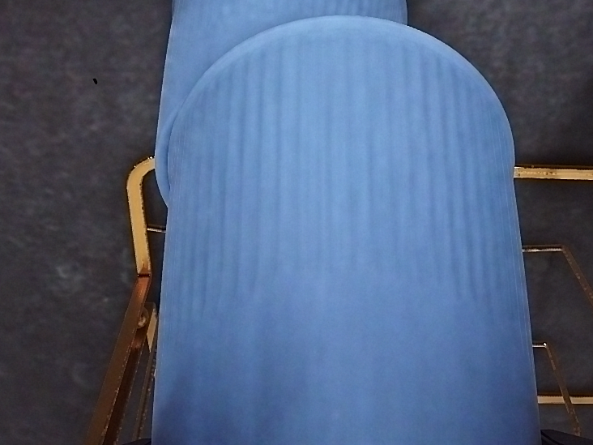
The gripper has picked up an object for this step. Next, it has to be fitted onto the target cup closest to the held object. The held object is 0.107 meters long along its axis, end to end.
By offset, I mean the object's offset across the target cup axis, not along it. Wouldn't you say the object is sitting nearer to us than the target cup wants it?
Yes
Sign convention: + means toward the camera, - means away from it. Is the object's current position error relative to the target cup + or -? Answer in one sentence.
The error is +.
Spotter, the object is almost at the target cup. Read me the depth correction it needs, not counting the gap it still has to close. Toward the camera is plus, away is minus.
-5 mm
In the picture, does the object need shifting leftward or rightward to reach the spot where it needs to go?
It needs shifting leftward.
